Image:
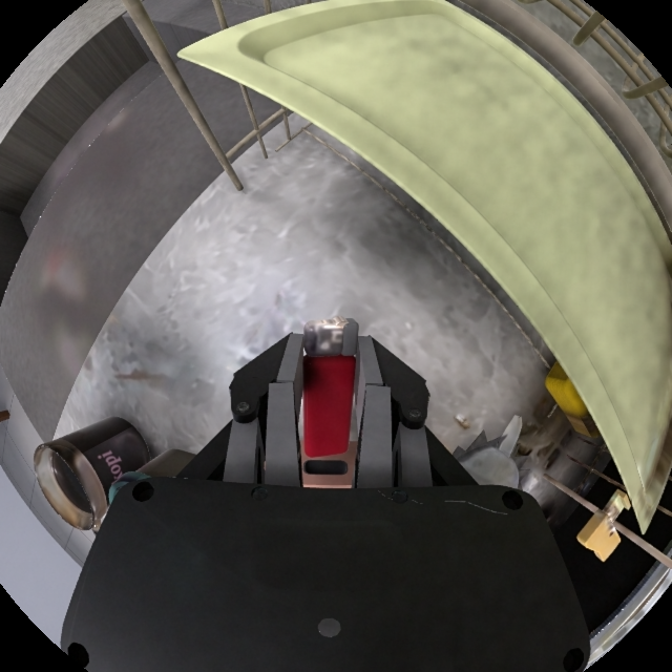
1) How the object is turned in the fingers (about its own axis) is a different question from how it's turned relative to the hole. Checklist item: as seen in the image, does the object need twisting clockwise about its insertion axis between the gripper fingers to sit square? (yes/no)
Yes

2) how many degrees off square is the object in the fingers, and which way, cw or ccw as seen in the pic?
13° ccw

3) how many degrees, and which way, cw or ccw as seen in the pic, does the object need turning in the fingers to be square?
13° cw

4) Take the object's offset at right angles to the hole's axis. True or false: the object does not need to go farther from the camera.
False

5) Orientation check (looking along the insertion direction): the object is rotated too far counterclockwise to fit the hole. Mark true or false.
True

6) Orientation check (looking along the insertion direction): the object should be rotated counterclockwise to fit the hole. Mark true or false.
False

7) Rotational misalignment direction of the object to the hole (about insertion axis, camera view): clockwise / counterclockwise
counterclockwise
